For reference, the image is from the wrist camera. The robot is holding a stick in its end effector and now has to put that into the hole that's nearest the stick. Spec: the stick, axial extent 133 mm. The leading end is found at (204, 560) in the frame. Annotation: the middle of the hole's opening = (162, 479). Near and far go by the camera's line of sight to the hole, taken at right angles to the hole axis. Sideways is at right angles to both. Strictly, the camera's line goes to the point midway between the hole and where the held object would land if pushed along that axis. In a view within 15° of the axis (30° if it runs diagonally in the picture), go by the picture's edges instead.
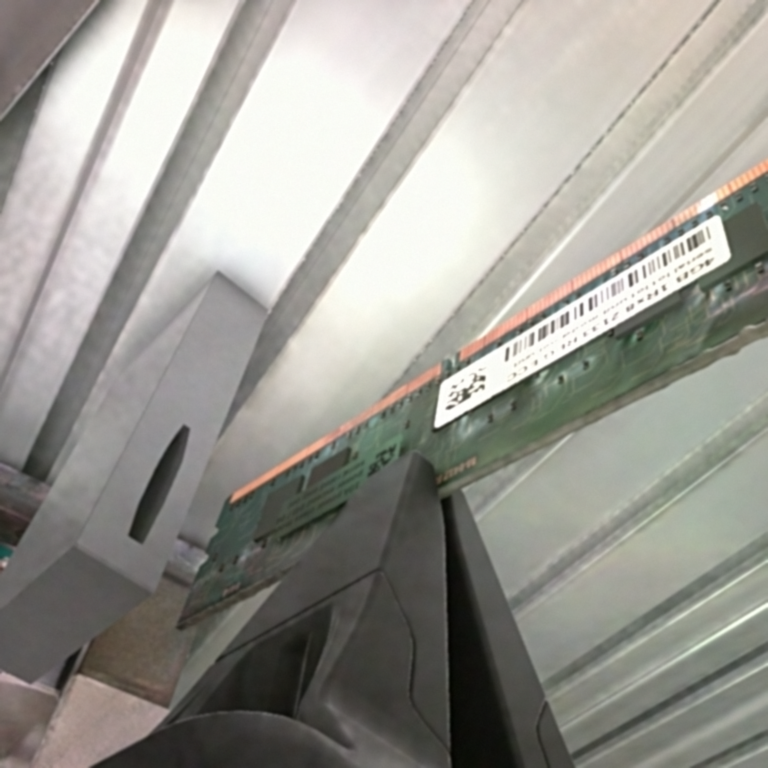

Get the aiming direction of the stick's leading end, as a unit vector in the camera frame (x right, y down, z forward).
[-0.71, 0.45, 0.54]

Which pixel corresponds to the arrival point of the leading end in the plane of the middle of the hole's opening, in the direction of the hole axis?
(194, 567)

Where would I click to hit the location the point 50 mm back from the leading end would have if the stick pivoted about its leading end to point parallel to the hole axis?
(379, 431)

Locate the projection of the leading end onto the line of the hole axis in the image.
(172, 471)

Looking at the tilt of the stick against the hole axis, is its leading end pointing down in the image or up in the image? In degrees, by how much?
up, 4.4°

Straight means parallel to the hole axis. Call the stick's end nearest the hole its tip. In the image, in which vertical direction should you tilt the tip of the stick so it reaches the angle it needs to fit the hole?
Down

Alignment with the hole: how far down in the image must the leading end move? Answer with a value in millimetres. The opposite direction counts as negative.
-18

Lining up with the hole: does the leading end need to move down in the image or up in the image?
up

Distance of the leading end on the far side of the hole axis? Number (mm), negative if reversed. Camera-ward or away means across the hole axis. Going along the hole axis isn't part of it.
-8

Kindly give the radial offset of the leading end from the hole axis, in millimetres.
19 mm
